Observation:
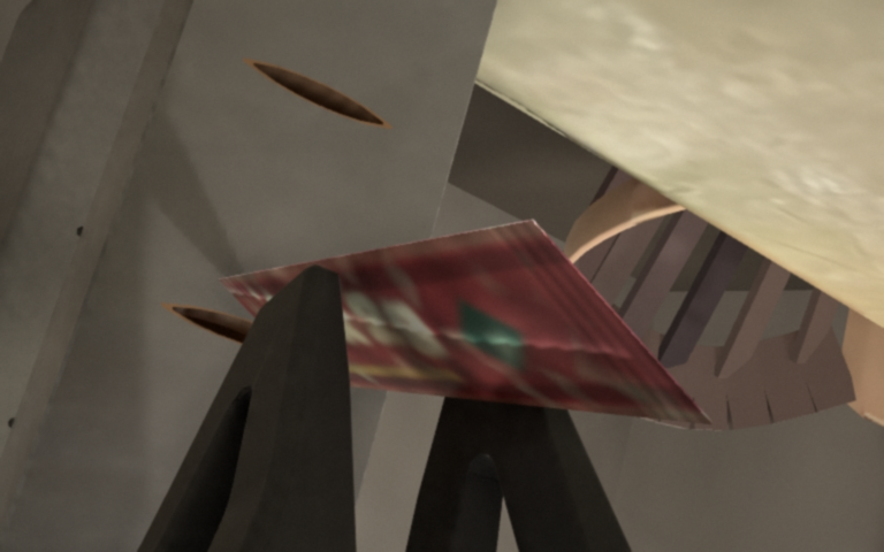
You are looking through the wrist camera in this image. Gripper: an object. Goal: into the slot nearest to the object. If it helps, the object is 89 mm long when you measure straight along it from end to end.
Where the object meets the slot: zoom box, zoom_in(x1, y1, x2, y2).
zoom_in(30, 62, 520, 552)
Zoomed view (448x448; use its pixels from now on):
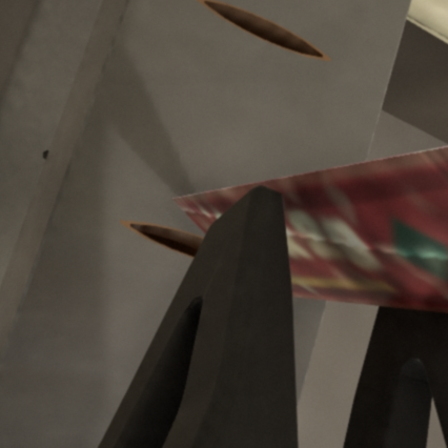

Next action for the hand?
It's lined up and straight, so push it straight in.

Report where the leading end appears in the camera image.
(218,247)

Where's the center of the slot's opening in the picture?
(197,247)

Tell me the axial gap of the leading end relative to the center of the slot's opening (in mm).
10.7 mm

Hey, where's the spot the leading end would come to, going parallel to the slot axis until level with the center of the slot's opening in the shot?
(197,248)

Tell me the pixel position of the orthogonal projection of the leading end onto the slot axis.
(217,246)

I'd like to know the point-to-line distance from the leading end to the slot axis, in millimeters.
0.2 mm
